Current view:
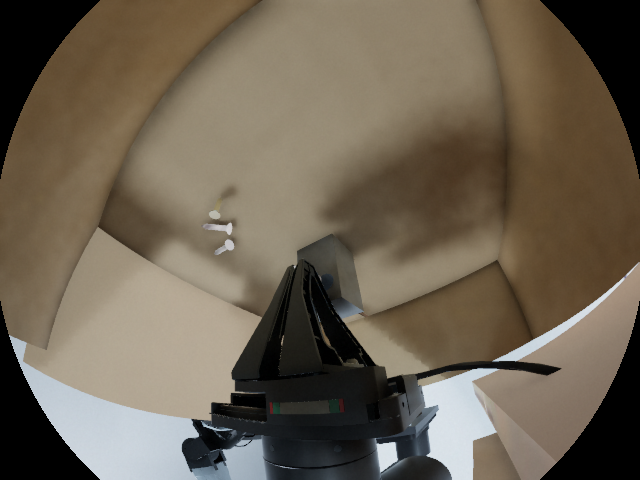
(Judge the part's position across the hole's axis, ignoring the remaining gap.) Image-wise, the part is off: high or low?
Low

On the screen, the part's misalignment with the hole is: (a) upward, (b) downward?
(b) downward

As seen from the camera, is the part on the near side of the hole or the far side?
far

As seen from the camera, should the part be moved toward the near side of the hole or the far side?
near

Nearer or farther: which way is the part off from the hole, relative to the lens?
Farther
